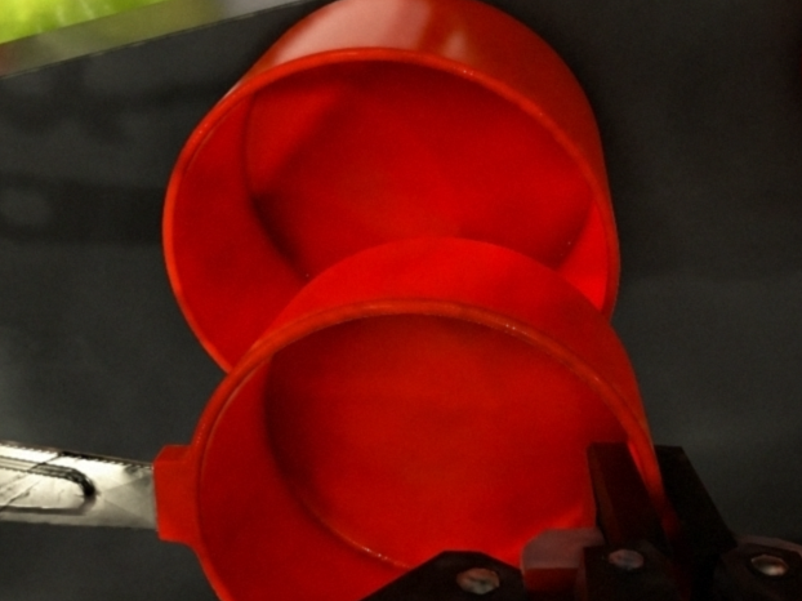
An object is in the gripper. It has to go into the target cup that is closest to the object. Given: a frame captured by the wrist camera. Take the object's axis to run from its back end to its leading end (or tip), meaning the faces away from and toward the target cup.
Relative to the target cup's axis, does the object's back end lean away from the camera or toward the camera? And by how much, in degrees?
Toward, 10°
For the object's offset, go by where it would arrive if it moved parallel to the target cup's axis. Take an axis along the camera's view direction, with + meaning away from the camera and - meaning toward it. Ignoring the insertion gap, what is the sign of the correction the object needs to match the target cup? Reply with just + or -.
-
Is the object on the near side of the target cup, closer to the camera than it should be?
No
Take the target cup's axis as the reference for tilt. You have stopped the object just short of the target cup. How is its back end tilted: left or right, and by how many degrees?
Left, 3°
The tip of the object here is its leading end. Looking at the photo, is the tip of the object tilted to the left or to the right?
To the right.
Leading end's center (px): (445, 418)
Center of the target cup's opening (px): (388, 272)
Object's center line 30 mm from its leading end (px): (424, 509)
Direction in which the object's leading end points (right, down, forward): [0.09, -0.38, 0.92]
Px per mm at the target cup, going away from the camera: 4.4
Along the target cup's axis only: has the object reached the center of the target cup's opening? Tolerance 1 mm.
No
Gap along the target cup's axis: 23 mm
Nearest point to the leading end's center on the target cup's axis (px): (368, 340)
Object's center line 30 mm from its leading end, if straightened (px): (426, 537)
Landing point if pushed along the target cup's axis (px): (457, 345)
